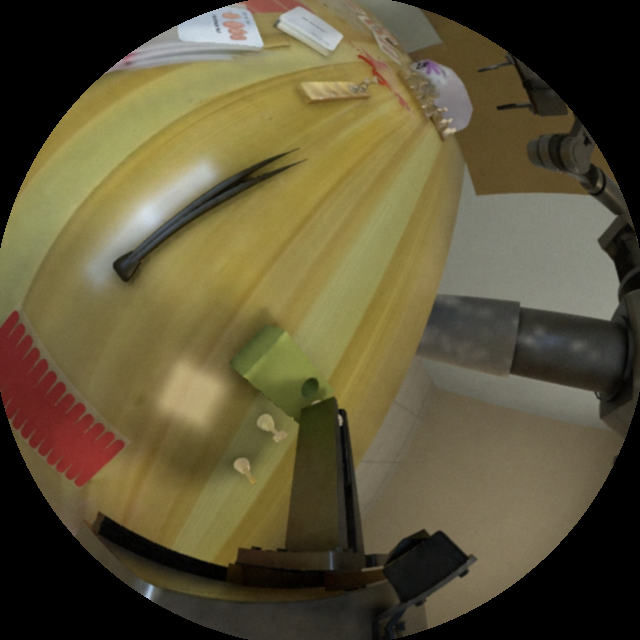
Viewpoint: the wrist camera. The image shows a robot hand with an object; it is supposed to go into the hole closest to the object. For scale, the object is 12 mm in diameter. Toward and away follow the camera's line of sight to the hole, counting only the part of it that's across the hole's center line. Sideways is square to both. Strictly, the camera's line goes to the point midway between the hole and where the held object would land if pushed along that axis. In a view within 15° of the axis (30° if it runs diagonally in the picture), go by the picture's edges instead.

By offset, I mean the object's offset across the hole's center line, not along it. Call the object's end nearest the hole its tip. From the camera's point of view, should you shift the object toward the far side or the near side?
The near side
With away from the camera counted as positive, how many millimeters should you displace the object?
-11.9 mm
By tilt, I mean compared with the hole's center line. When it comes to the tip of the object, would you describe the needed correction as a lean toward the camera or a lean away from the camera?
Toward
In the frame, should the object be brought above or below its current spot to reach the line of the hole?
Above
